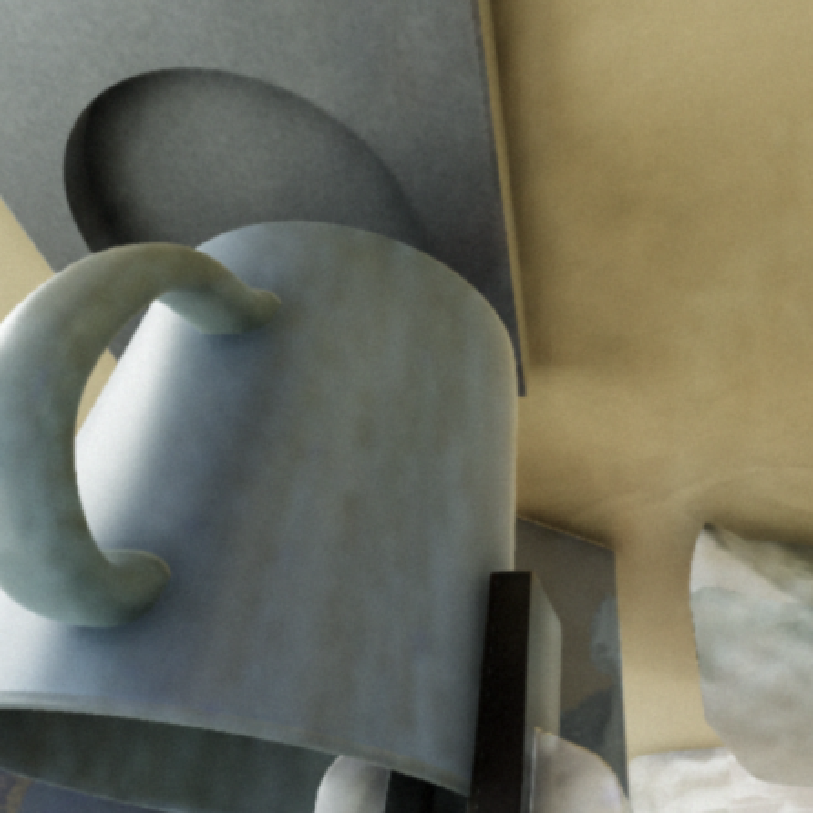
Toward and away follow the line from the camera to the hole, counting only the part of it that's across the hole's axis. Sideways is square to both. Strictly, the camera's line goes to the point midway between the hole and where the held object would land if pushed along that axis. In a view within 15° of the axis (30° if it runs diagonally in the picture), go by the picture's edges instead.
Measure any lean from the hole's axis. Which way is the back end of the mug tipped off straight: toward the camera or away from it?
The back end is tipped away from the camera.
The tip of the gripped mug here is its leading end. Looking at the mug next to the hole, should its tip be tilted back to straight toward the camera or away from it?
Its tip should be tilted back away from the camera.
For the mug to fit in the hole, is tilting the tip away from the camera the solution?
Yes
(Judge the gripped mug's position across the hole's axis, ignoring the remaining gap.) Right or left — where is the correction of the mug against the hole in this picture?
Left
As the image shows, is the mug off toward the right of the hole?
Yes
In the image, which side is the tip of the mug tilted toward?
Left
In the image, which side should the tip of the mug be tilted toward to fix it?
Right
